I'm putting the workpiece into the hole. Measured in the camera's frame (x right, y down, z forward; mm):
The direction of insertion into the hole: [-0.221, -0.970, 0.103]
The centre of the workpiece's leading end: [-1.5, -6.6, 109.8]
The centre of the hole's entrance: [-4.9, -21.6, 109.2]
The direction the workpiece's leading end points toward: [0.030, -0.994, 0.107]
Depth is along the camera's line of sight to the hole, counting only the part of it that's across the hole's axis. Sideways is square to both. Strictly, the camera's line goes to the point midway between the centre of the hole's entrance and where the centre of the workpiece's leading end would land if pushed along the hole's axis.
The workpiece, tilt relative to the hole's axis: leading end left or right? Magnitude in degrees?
Right, 14 degrees
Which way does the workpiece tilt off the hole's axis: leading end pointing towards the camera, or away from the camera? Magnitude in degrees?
0 degrees
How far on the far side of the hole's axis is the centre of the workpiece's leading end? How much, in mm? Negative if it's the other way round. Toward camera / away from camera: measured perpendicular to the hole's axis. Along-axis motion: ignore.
2.1
